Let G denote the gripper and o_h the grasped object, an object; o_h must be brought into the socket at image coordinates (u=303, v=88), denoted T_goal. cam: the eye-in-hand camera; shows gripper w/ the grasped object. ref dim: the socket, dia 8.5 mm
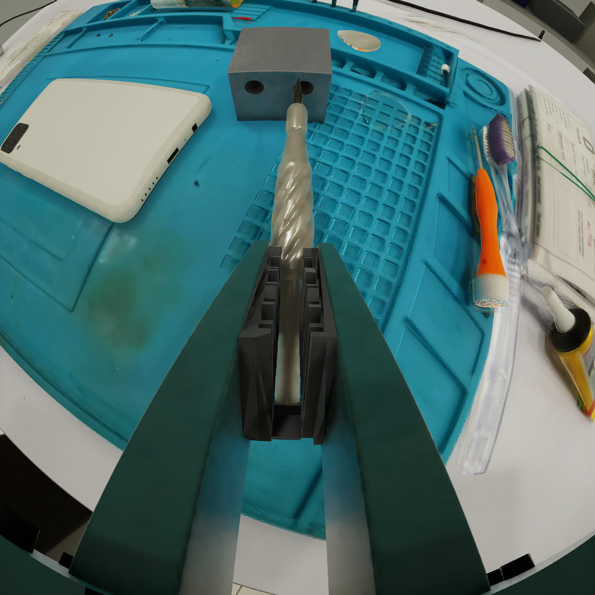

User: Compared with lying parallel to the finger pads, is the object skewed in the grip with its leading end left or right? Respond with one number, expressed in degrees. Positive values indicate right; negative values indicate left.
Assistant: 0

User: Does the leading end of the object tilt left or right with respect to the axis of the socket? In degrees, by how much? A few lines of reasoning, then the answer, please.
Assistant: Leading end at (298, 78)
50 mm back along its center line: (294, 178)
If it were straight, that would be at (293, 174)
The difference has a component of 0.8 px right
At about 3.13 px/mm, that's 0.8 / 3.13 = 0.3 mm
Its rear end leans asin(0.3 / 50) = 0° that way
Answer: 0 degrees

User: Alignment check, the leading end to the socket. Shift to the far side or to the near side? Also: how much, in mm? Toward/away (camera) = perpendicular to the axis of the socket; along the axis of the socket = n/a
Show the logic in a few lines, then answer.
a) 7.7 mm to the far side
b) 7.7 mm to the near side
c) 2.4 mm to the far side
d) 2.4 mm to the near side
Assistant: Leading end at (298, 78), socket at (303, 88)
Gap along the axis ≈ 3.0 mm
Pushed straight in, it lands at (299, 74)
Its miss has a component of 13.1 px to the near side
Scale that way ≈ 1.71 px/mm
Offset = 13.1 / 1.71 = 7.7 mm
Answer: a

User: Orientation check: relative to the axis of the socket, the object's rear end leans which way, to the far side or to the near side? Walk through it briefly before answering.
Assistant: If it were straight, the object would be seen about 38° from end-on
It's seen about 41° from end-on
Its rear end leans 41 - 38 = 3° to the far side, so its leading end points to the near side
Answer: far side

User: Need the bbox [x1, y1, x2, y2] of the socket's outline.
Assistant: [293, 80, 313, 94]

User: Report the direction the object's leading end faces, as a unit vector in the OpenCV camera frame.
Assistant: [0.03, -0.99, 0.11]

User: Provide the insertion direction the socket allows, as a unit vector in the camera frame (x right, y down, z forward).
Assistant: [0.03, -0.99, 0.17]

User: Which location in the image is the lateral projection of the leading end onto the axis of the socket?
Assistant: (303, 92)

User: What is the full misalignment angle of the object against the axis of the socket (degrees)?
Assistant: 3
